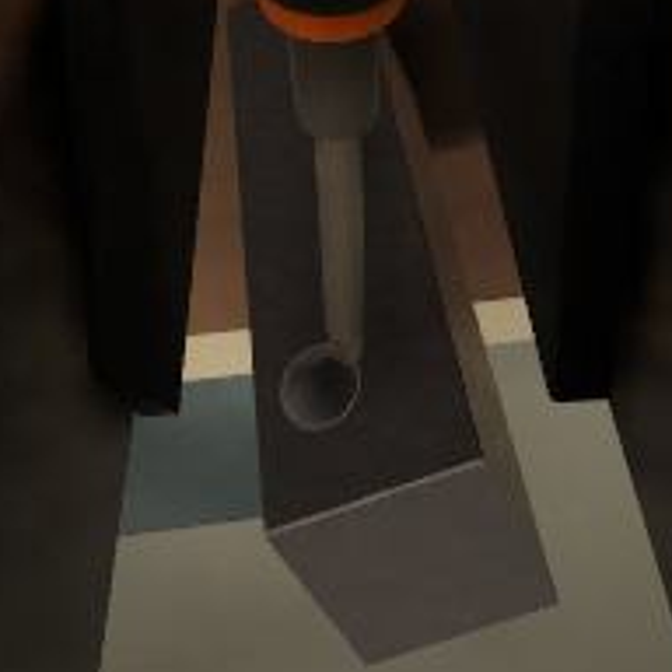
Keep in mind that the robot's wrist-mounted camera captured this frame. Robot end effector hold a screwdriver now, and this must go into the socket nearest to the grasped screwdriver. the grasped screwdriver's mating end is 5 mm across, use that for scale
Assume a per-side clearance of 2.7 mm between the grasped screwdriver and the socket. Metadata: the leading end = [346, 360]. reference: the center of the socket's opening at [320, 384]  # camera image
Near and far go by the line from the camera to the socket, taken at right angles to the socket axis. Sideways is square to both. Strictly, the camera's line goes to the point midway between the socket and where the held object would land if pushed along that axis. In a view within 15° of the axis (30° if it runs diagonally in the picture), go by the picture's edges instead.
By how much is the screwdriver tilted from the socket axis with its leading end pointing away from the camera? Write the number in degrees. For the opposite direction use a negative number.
+10

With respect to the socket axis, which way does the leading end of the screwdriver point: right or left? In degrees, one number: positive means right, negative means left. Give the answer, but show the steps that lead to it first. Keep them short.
Leading end at [346, 360]
50 mm back along its center line: [335, 88]
If it were straight, that would be at [192, 103]
The difference has a component of 125.8 px right
At about 9.65 px/mm, that's 125.8 / 9.65 = 13.0 mm
Its back end leans asin(13.0 / 50) = 15° that way, so its leading end points left
Answer: -15

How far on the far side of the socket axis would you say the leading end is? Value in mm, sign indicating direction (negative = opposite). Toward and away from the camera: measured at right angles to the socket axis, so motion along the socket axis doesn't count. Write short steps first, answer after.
Leading end at [346, 360], socket at [320, 384]
Gap along the axis ≈ 4.1 mm
Pushed straight in, it lands at [357, 377]
Its miss has a component of 17.5 px toward the camera
Scale that way ≈ 6.89 px/mm
Offset = 17.5 / 6.89 = 2.5 mm
Answer: -2.5
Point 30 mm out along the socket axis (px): [234, 249]
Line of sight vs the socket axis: 35 deg
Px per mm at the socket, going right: 7.9
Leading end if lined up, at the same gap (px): [309, 368]
